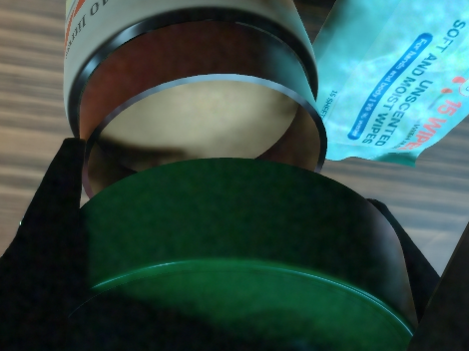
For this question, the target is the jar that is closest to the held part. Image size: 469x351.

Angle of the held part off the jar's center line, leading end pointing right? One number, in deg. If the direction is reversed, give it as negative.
9
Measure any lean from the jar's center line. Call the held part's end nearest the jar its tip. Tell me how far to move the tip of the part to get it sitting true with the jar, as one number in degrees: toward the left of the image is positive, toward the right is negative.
9°
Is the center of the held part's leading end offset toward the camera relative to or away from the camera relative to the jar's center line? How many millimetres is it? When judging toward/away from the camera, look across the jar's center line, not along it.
4.6 mm toward
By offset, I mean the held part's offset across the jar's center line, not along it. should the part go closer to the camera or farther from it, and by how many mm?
farther from the camera, 4.6 mm
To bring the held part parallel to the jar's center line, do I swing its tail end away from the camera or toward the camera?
Away
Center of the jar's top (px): (204, 167)
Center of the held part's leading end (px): (227, 278)
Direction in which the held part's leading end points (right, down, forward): [0.06, -0.65, 0.76]
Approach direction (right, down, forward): [-0.11, -0.70, 0.71]
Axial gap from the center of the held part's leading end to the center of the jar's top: 33.1 mm
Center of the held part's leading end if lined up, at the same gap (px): (227, 290)
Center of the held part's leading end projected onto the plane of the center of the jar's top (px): (204, 154)
